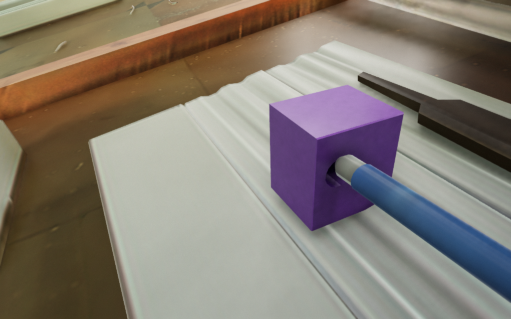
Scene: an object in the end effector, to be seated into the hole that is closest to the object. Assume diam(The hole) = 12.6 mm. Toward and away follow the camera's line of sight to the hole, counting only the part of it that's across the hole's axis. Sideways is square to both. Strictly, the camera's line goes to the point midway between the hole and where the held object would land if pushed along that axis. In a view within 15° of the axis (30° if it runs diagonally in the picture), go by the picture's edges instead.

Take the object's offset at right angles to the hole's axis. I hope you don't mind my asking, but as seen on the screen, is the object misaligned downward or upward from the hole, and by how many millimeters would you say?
Upward, 3.1 mm

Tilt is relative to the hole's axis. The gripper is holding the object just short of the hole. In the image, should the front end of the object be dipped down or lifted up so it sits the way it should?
up

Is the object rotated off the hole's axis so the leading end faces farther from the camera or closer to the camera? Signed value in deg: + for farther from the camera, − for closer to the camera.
3

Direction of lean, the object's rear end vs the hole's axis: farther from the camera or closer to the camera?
closer

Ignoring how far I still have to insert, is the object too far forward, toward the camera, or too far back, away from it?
It's too far forward.

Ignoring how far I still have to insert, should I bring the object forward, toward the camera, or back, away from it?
I should bring it back.
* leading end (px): (340, 162)
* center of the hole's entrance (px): (339, 172)
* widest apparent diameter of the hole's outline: 34 px
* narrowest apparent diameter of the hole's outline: 22 px
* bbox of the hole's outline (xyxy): [325, 157, 353, 187]
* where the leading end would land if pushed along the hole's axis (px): (337, 160)
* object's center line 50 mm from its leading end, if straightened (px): (460, 253)
